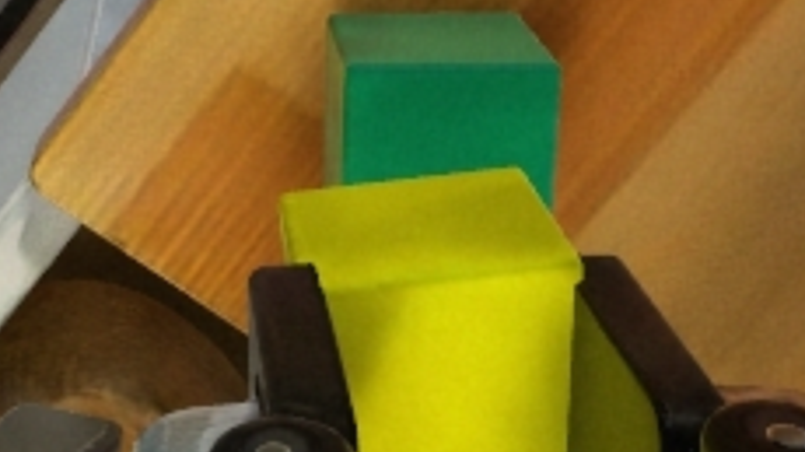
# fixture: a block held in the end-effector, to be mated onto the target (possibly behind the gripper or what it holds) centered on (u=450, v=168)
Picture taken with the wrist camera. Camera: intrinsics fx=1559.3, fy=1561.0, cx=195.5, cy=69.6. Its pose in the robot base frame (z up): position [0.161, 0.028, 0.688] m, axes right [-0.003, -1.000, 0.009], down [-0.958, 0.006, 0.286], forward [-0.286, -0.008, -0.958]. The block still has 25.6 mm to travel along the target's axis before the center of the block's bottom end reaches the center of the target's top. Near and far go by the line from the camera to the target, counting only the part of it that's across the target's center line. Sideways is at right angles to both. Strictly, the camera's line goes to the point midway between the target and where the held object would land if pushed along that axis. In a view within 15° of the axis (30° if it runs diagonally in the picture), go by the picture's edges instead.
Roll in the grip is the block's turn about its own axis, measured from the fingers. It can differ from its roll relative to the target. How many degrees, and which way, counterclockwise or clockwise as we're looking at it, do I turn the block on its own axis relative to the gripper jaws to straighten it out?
5 degrees clockwise
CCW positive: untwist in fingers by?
-5°
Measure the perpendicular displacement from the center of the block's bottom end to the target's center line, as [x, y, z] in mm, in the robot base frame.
[6.2, -9.2, 0.0]
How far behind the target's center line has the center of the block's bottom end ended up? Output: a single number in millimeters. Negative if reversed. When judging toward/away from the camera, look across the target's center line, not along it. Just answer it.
2
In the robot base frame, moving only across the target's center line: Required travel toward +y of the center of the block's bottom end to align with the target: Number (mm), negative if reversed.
-9
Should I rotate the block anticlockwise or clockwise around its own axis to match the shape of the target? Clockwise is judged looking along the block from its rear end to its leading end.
clockwise
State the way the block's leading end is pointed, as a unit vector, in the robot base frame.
[-0.01, 0.02, -1.00]
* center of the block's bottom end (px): (407, 289)
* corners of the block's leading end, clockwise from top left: (276, 190), (521, 163), (533, 384), (299, 410)
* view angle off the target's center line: 22 deg
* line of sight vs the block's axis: 26 deg
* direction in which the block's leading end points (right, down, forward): [-0.02, -0.28, 0.96]
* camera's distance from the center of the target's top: 21.6 cm
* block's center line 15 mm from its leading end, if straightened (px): (426, 345)
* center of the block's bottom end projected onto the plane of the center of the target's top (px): (381, 211)
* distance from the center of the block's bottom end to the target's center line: 11 mm
